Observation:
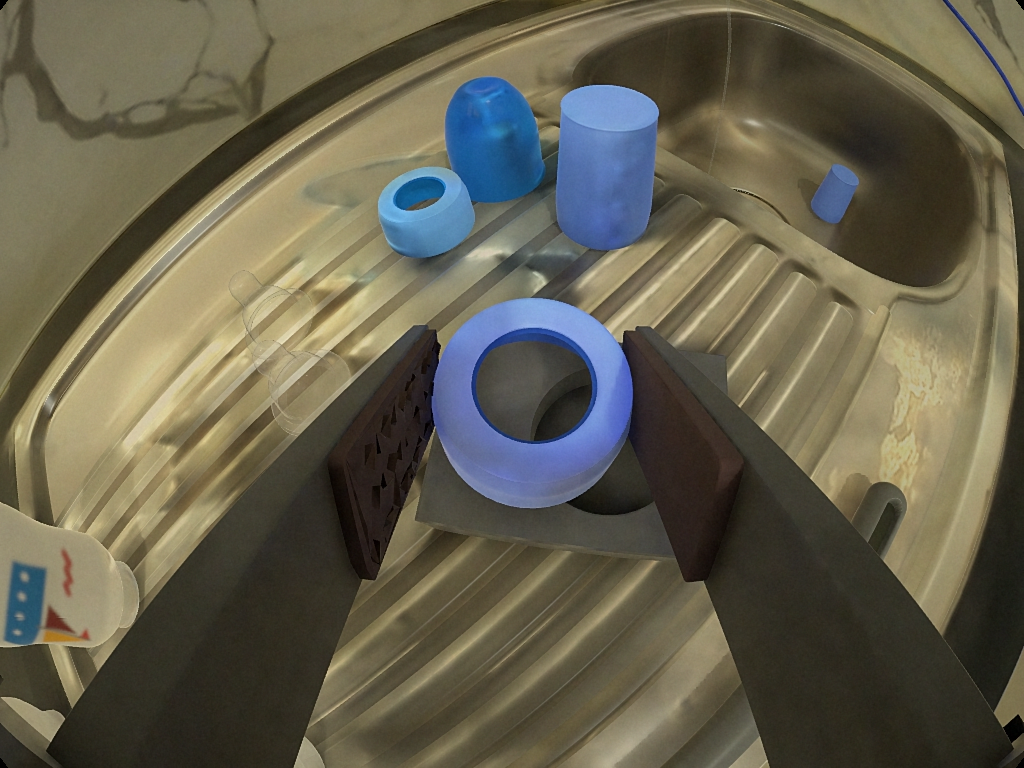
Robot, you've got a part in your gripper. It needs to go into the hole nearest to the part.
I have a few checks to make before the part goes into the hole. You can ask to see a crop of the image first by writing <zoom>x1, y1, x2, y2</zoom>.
<zoom>270, 220, 730, 680</zoom>
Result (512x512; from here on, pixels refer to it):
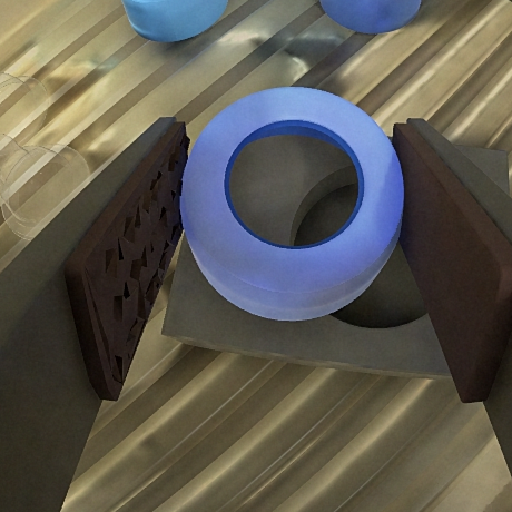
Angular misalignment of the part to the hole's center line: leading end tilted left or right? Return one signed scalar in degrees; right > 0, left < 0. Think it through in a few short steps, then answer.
Leading end at (290, 217)
20 mm back along its center line: (294, 182)
If it were straight, that would be at (283, 178)
The difference has a component of 10.9 px right
At about 5.64 px/mm, that's 10.9 / 5.64 = 1.9 mm
Its top leans asin(1.9 / 20) = 5° that way, so its leading end points left
Answer: -5
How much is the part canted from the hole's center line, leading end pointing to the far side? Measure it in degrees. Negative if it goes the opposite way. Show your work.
Leading end at (290, 217)
20 mm back along its center line: (294, 182)
If it were straight, that would be at (283, 178)
The difference has a component of 2.5 px to the near side
At about 5.18 px/mm, that's 2.5 / 5.18 = 0.5 mm
Its top leans asin(0.5 / 20) = 1° that way, so its leading end points to the far side
Answer: +1
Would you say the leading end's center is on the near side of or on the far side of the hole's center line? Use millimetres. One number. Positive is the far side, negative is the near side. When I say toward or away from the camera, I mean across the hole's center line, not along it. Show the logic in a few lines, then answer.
Leading end at (290, 217), hole at (377, 241)
Gap along the axis ≈ 21.4 mm
Pushed straight in, it lands at (295, 246)
Its miss has a component of 12.9 px to the near side
Scale that way ≈ 3.74 px/mm
Offset = 12.9 / 3.74 = 3.4 mm
Answer: -3.4
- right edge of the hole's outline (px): (461, 247)
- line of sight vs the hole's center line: 18 deg
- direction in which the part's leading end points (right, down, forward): [0.01, 0.38, 0.93]
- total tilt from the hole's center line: 6 deg
